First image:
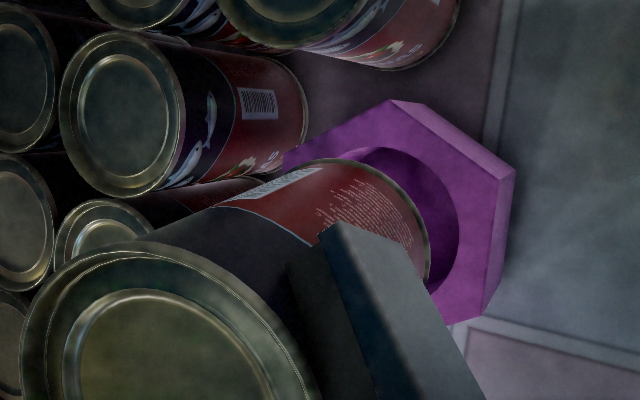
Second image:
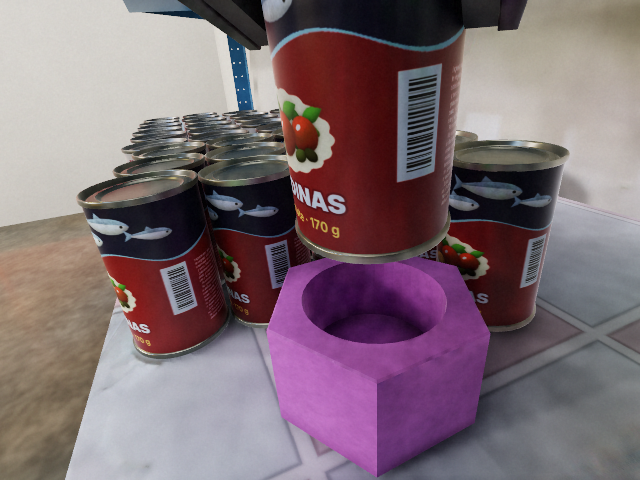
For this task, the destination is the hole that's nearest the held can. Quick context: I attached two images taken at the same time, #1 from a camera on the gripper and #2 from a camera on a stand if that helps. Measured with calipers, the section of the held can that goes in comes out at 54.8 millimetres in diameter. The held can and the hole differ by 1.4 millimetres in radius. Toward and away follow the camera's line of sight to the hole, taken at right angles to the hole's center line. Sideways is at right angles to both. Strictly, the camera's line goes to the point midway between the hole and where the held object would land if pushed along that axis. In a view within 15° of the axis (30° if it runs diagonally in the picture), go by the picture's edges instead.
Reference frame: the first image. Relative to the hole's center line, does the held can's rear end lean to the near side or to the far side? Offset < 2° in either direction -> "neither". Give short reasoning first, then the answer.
If it were straight, the held can would be seen about 27° from end-on
It's seen about 26° from end-on
Its rear end leans 27 - 26 = 1° to the near side, so its leading end points to the far side
So: neither

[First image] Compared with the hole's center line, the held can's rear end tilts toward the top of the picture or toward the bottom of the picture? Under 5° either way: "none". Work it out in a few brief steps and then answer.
Leading end at (337, 249)
50 mm back along its center line: (263, 318)
If it were straight, that would be at (244, 295)
The difference has a component of 28.7 px toward the bottom of the picture
At about 4.7 px/mm, that's 28.7 / 4.7 = 6.1 mm
Its rear end leans asin(6.1 / 50) = 7° that way, so its leading end points toward the top of the picture
So: Down
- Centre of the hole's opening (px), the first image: (375, 229)
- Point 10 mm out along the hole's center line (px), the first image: (365, 234)
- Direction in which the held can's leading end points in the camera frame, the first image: [0.35, -0.21, 0.91]
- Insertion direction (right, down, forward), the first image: [0.43, -0.12, 0.90]
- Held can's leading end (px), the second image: (370, 219)
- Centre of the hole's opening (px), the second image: (371, 294)
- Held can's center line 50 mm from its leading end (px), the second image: (365, 69)
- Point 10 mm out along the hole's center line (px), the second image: (371, 273)
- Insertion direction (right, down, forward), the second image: [0.07, 0.90, 0.43]
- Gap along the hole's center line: 32.9 mm
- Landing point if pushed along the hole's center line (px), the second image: (371, 294)
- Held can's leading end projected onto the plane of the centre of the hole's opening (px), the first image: (375, 231)

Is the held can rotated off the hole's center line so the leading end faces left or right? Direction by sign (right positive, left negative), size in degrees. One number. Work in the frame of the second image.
1
